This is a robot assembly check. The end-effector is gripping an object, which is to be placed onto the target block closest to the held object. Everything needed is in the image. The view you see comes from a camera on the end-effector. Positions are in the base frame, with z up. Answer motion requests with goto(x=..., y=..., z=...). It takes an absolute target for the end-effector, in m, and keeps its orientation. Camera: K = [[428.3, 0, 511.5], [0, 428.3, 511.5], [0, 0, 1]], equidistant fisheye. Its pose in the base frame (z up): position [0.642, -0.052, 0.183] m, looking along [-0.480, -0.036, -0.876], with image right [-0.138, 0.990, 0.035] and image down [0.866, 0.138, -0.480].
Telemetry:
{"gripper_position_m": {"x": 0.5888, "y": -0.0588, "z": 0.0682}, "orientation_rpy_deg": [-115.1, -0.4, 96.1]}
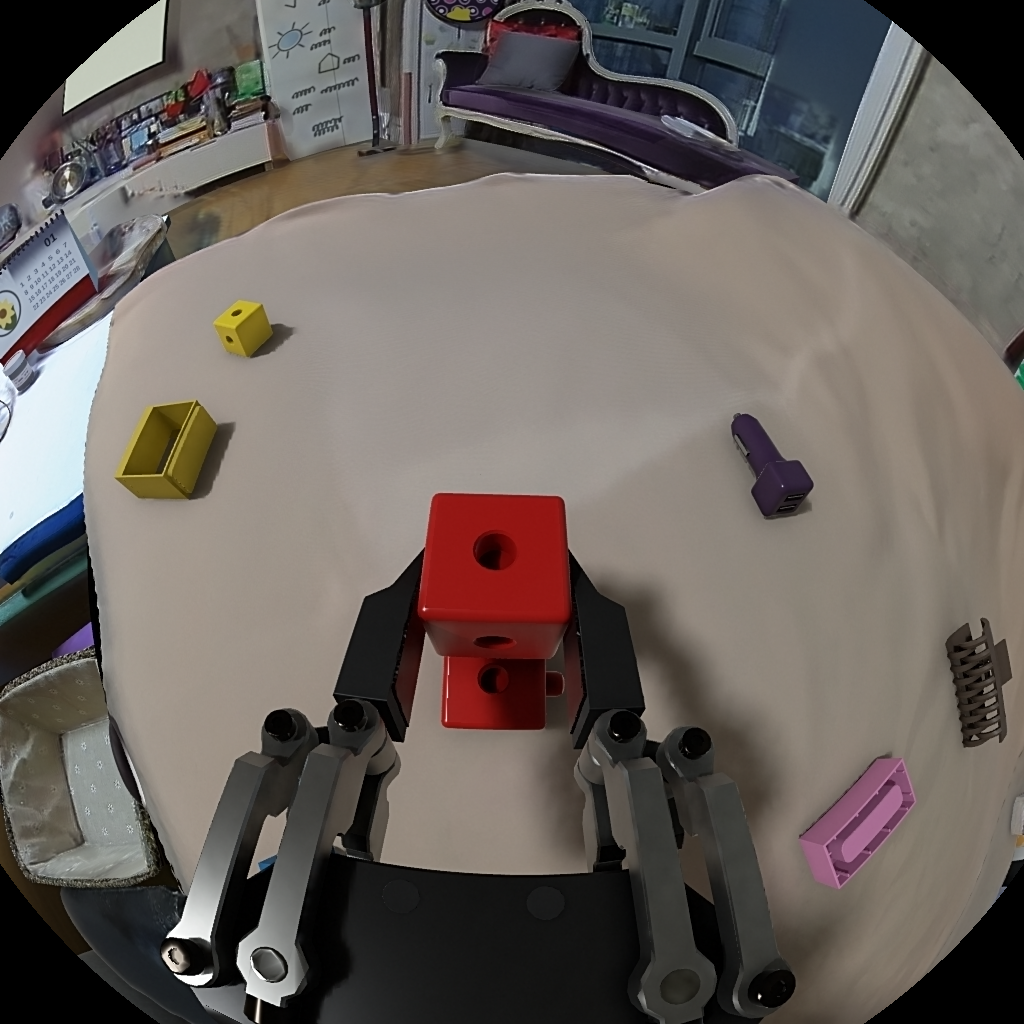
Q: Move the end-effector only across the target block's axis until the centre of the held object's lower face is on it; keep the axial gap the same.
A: goto(x=0.5918, y=-0.0584, z=0.0682)
